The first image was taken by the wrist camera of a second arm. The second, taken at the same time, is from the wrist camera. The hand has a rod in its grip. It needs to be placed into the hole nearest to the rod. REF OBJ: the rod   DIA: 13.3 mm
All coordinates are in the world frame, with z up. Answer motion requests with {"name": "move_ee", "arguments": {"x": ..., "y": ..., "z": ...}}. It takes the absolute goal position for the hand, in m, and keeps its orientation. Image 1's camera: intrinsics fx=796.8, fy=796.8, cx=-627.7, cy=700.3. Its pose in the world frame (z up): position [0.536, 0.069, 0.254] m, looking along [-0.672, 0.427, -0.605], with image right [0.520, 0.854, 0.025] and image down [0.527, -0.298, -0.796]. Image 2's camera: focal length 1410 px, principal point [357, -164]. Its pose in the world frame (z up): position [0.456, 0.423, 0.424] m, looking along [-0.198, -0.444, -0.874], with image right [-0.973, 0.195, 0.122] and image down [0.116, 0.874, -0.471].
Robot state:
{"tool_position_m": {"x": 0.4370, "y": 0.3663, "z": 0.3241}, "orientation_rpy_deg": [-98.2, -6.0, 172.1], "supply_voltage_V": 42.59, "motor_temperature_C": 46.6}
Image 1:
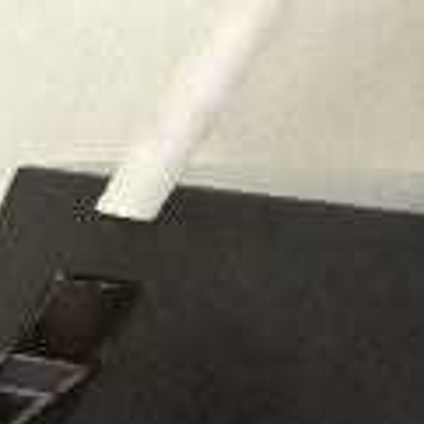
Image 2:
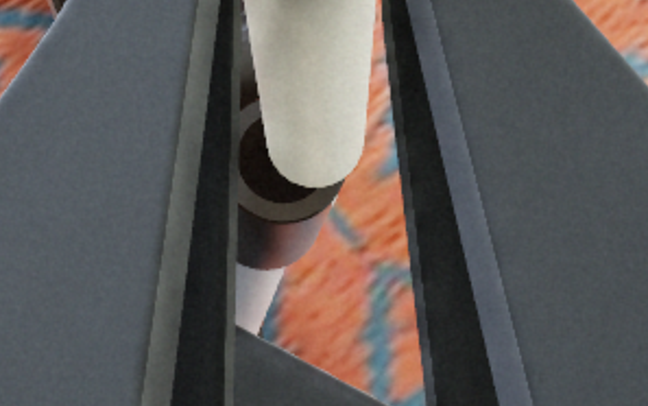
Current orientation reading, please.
[-98.2, -6.0, 172.1]

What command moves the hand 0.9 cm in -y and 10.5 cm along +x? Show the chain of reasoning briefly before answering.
Now at {"x": 0.4370, "y": 0.3663, "z": 0.3241}
Move by {"x": 0.1050, "y": -0.0090, "z": 0.0000}
x: 0.4370 + 0.1050 = 0.5420
y: 0.3663 - 0.0090 = 0.3573
z: 0.3241 + 0.0000 = 0.3241
Answer: {"name": "move_ee", "arguments": {"x": 0.5420, "y": 0.3573, "z": 0.3241}}
